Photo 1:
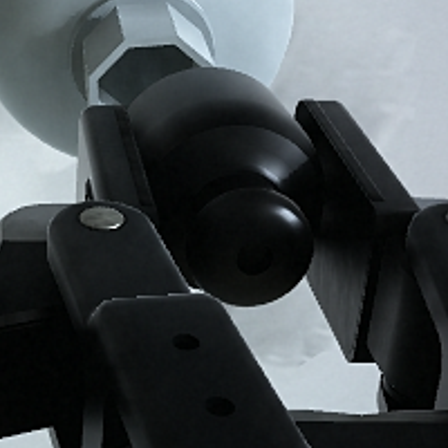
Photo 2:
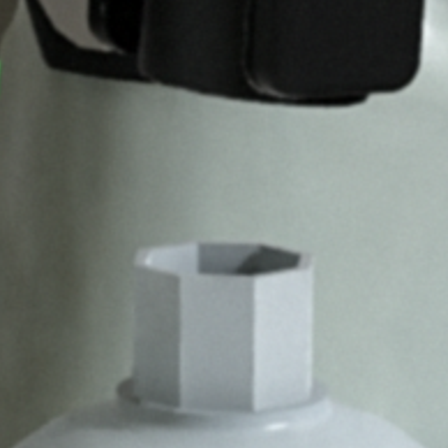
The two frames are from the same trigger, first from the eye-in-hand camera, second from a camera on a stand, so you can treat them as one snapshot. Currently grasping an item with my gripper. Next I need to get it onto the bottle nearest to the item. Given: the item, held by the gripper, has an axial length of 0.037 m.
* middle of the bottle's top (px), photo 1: (152, 96)
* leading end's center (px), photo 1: (200, 152)
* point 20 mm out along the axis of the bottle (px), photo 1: (167, 151)
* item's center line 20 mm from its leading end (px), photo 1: (227, 204)
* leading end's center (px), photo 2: (253, 89)
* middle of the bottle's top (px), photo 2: (223, 259)
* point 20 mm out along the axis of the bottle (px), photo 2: (225, 93)
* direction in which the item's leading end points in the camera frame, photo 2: [-0.12, 0.97, 0.22]
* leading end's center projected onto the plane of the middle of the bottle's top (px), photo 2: (251, 265)
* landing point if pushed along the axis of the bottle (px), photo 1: (181, 93)
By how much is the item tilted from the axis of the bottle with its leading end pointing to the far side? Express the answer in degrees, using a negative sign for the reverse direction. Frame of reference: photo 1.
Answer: +6
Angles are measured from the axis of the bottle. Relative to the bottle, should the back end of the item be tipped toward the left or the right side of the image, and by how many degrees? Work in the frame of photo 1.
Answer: Toward the left side, 3 degrees
